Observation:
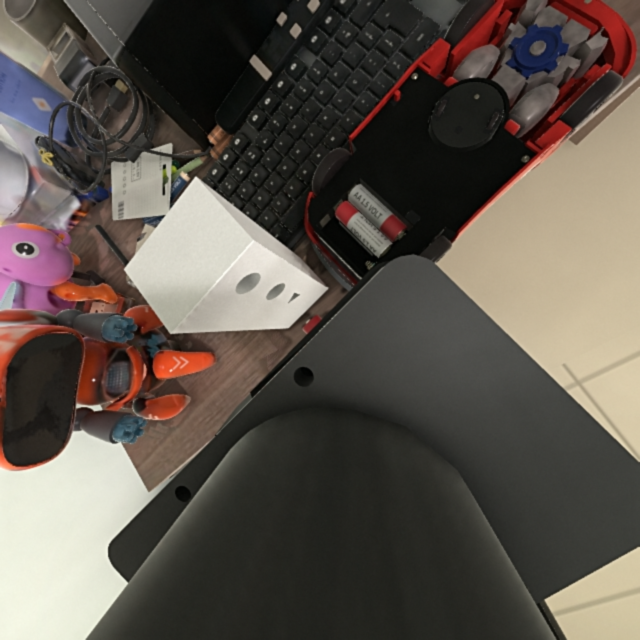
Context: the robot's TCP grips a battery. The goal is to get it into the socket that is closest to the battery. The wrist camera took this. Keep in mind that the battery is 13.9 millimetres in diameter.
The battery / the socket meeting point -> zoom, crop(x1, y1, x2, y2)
crop(230, 260, 330, 360)
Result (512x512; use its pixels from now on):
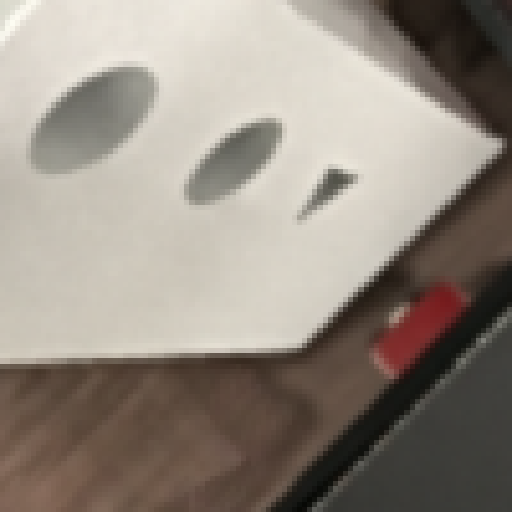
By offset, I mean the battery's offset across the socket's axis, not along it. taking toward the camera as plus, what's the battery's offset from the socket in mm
-4 mm
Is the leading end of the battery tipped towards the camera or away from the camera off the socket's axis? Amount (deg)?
Towards, 7°
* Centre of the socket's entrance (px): [234, 162]
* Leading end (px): [401, 309]
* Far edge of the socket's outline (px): [250, 179]
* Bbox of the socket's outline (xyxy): [185, 119, 281, 205]
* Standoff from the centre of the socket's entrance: 0.029 m
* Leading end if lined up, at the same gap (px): [376, 323]
